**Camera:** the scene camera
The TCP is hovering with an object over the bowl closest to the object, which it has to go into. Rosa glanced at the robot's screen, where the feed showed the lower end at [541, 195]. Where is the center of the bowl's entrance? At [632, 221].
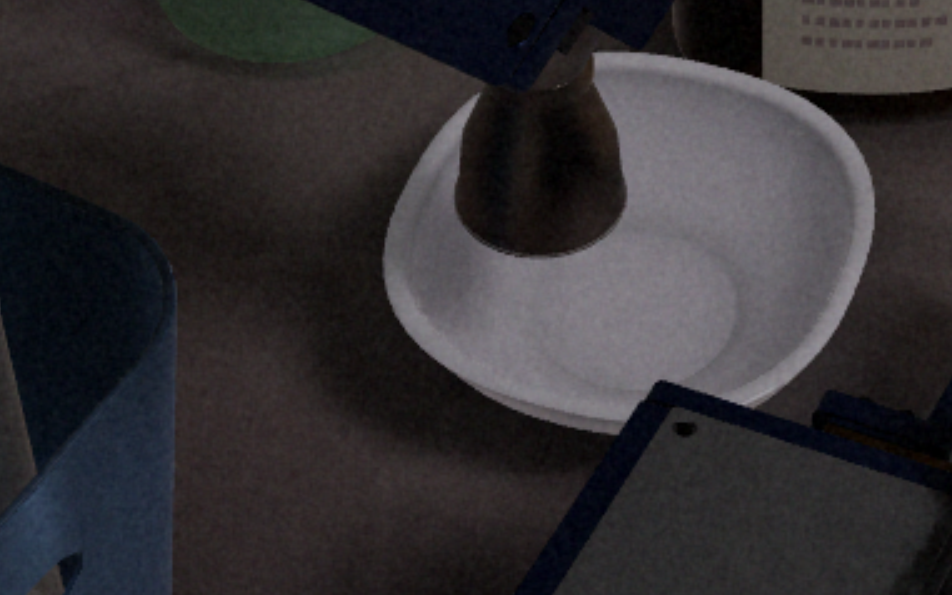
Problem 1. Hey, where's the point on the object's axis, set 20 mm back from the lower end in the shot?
[539, 126]
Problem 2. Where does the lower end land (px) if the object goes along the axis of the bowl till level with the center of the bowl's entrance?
[547, 272]
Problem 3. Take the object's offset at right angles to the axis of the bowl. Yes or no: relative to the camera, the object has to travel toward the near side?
No
